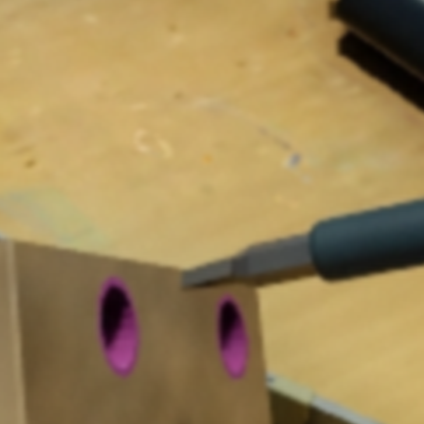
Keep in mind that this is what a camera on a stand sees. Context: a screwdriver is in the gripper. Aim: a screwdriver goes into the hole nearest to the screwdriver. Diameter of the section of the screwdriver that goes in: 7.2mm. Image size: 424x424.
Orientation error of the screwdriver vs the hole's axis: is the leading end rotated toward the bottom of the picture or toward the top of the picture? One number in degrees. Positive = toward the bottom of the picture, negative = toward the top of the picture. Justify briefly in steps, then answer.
Leading end at (182, 280)
20 mm back along its center line: (340, 248)
If it were straight, that would be at (344, 257)
The difference has a component of 9.2 px toward the top of the picture
At about 9.0 px/mm, that's 9.2 / 9.0 = 1.0 mm
Its back end leans asin(1.0 / 20) = 3° that way, so its leading end points toward the bottom of the picture
Final answer: 3
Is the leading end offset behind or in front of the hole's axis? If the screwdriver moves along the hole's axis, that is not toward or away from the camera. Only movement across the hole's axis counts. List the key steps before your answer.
Leading end at (182, 280), hole at (118, 326)
Gap along the axis ≈ 7.3 mm
Pushed straight in, it lands at (125, 288)
Its miss has a component of 11.2 px away from the viewer
Scale that way ≈ 3.44 px/mm
Offset = 11.2 / 3.44 = 3.3 mm
Final answer: Behind
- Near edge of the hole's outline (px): (101, 329)
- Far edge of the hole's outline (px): (134, 323)
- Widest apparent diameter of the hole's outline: 84 px
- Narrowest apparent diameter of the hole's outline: 33 px
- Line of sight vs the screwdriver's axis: 65°
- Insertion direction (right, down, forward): [-0.92, 0.19, 0.33]
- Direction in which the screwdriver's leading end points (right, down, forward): [-0.90, 0.25, 0.37]
